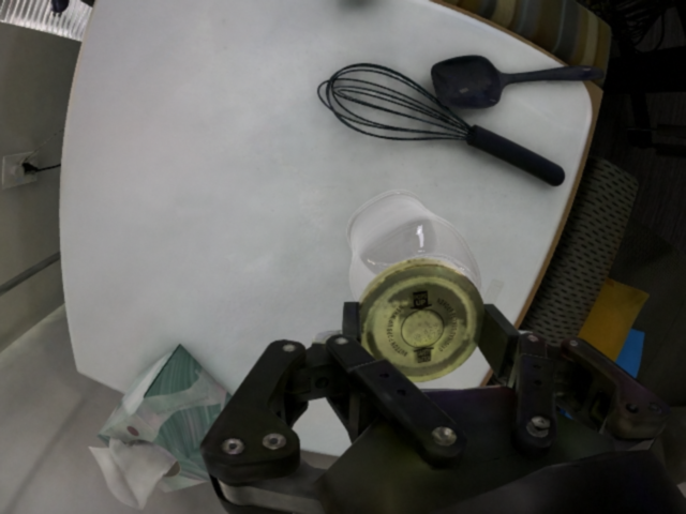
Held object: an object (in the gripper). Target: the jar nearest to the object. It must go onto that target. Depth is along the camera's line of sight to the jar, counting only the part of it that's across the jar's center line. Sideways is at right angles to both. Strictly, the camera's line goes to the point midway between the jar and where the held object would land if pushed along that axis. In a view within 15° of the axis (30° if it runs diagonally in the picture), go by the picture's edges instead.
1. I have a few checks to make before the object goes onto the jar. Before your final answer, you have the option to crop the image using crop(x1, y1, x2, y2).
crop(220, 170, 510, 460)
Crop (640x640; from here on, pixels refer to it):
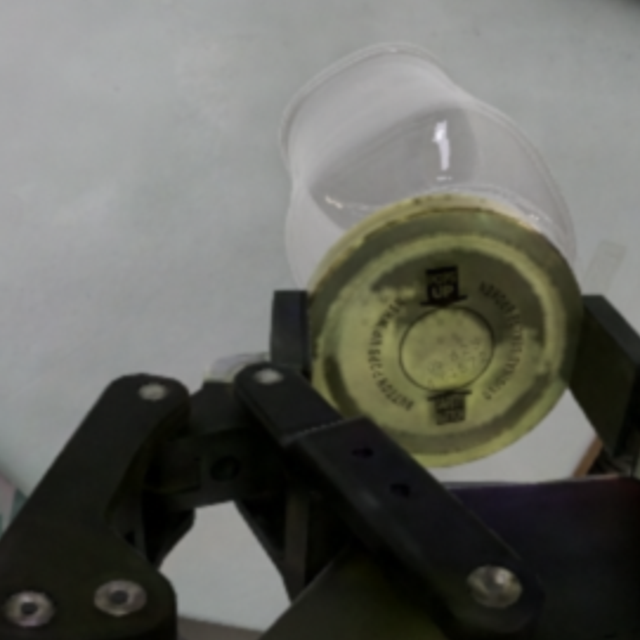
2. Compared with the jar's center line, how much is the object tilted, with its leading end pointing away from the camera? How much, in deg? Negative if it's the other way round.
4
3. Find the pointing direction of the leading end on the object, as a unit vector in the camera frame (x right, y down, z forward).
[0.03, -0.27, 0.96]
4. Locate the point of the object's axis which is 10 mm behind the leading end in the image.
x=445, y=349
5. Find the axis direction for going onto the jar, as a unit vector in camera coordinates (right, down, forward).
[0.00, -0.33, 0.94]
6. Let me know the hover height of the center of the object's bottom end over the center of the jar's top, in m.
0.0063 m
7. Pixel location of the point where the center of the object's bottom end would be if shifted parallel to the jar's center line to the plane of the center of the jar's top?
x=432, y=316
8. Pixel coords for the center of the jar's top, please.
x=473, y=320
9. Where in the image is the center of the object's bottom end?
x=437, y=329
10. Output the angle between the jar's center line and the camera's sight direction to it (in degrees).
33 degrees
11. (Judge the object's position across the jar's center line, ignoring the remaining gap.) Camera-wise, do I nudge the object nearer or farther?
farther
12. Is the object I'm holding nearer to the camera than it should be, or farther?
It's nearer than it should be.
